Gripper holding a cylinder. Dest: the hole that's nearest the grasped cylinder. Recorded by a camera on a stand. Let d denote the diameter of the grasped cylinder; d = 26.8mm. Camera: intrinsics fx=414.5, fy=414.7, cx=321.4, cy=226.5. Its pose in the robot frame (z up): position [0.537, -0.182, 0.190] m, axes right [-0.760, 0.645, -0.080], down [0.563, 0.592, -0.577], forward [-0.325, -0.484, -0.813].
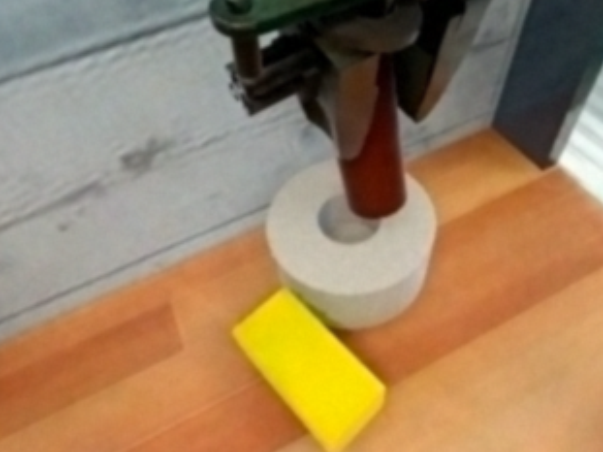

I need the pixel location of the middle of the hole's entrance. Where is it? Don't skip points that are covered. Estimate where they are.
x=349, y=217

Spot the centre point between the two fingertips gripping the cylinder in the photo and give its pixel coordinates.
x=363, y=118

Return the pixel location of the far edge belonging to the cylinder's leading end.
x=377, y=181

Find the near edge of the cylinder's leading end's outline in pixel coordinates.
x=376, y=219

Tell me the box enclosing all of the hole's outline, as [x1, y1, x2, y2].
[317, 192, 381, 244]

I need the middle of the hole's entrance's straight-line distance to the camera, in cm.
19.0 cm

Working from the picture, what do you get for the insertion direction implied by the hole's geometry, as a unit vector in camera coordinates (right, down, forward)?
[0.08, 0.58, 0.81]

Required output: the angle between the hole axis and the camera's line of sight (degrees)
37 degrees

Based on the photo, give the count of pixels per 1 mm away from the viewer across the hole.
1.8

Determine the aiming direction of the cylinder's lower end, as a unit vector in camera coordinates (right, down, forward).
[0.22, 0.72, 0.65]

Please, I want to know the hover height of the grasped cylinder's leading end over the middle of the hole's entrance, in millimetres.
6 mm

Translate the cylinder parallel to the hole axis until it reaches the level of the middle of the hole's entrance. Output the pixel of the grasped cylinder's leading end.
x=376, y=208

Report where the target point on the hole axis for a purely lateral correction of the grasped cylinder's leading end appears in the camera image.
x=348, y=208

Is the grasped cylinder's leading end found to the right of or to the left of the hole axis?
Right

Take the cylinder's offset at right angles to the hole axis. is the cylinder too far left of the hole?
no

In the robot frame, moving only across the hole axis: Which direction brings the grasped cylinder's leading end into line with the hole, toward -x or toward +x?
+x

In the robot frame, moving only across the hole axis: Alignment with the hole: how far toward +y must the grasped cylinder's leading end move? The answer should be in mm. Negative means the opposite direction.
-5

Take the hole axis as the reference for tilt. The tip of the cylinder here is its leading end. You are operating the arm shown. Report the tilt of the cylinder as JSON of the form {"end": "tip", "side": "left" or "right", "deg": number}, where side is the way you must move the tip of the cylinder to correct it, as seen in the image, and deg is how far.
{"end": "tip", "side": "left", "deg": 9}

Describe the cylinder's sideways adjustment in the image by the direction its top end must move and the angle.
Right, 9°

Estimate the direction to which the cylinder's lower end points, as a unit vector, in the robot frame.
[0.03, 0.25, -0.97]

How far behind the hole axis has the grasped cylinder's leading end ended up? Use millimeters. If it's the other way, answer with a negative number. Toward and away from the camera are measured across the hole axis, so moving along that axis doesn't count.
+5

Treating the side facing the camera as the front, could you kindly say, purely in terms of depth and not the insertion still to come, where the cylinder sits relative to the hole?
Behind it

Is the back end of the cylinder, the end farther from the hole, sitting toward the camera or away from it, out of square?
Away from it

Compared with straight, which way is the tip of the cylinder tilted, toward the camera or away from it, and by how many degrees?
Toward the camera, 12°

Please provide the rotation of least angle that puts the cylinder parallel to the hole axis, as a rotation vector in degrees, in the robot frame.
[-15, 1, 0]

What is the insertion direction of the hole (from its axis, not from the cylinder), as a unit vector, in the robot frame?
[0.00, 0.00, -1.00]

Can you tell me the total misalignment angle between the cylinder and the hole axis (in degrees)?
15 degrees
